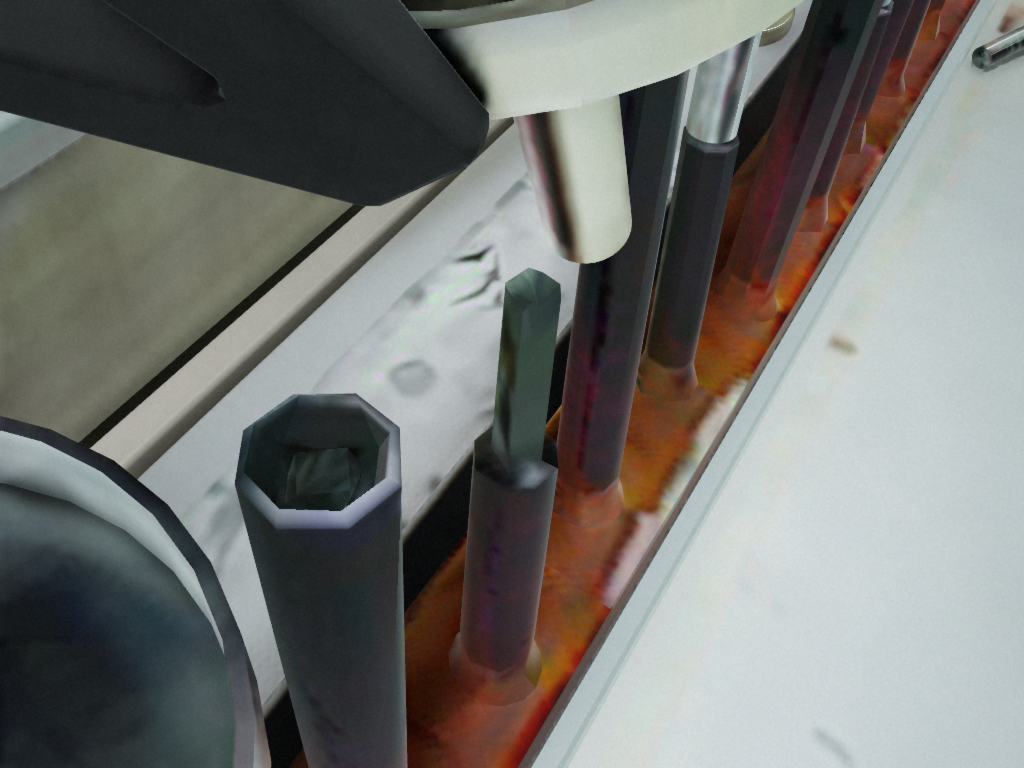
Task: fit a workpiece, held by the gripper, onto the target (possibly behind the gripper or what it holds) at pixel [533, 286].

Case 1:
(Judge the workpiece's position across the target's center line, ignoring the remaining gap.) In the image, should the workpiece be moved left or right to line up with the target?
Left
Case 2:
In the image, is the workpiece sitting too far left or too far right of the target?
Right
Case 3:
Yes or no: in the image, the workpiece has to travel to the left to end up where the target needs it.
Yes
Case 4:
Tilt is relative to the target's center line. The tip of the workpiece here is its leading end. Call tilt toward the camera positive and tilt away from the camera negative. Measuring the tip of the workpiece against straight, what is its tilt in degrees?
-19°
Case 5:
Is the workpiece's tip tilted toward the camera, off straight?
No.
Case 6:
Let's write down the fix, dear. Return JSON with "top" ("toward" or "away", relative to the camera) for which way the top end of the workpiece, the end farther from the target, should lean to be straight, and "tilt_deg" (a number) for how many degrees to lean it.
{"top": "away", "tilt_deg": 19}
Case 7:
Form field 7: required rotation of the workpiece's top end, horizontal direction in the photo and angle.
Right, 10°
